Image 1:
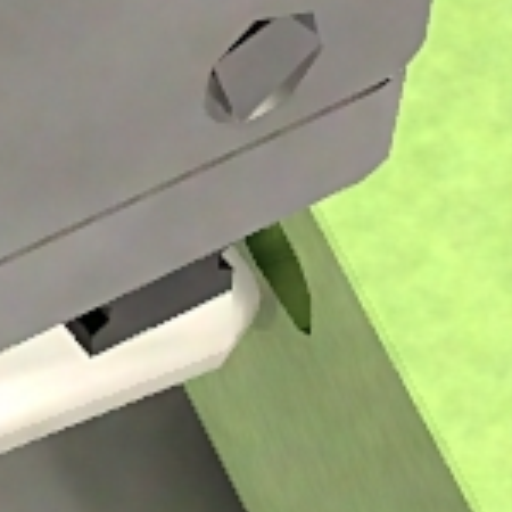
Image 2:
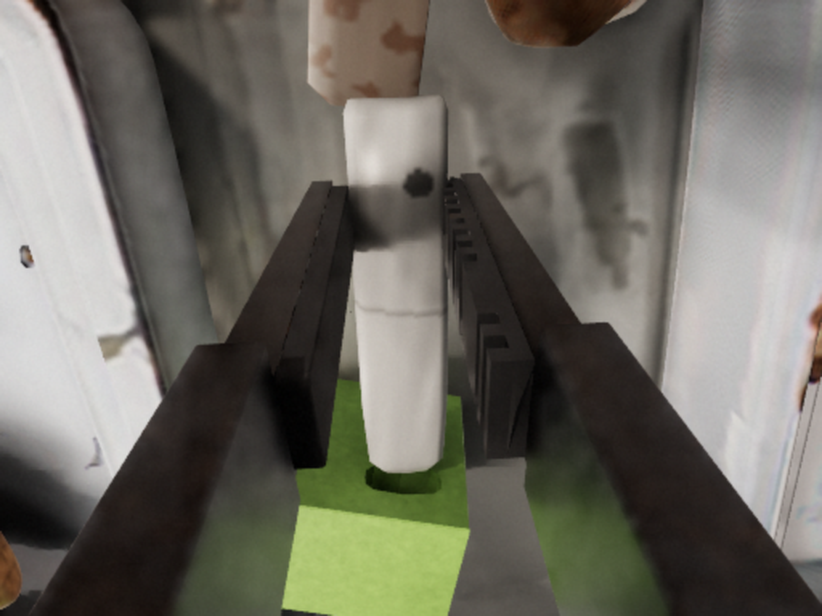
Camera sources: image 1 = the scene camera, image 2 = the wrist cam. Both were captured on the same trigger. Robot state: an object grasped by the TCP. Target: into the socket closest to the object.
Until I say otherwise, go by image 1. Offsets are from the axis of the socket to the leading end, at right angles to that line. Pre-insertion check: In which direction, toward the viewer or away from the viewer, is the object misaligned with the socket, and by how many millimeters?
Away from the viewer, 1.8 mm

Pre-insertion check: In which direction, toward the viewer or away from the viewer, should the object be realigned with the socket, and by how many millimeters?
Toward the viewer, 1.8 mm

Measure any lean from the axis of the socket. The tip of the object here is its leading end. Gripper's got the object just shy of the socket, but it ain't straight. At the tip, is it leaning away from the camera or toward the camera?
Away

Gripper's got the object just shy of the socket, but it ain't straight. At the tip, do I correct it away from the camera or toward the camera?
Toward

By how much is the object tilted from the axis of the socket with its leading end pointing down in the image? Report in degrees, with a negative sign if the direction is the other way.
0

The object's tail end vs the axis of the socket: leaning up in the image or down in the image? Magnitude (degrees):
0 degrees
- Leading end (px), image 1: (221, 246)
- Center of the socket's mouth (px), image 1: (257, 224)
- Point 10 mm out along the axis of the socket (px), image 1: (142, 263)
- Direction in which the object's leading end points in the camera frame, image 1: [0.83, -0.29, 0.47]
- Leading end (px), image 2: (406, 465)
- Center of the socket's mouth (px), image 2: (403, 479)
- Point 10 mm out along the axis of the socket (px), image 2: (408, 450)
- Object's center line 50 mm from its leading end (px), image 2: (403, 326)
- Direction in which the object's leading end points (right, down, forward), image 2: [0.00, 0.78, 0.63]
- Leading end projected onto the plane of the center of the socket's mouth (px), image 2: (404, 474)
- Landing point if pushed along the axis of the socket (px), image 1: (255, 235)
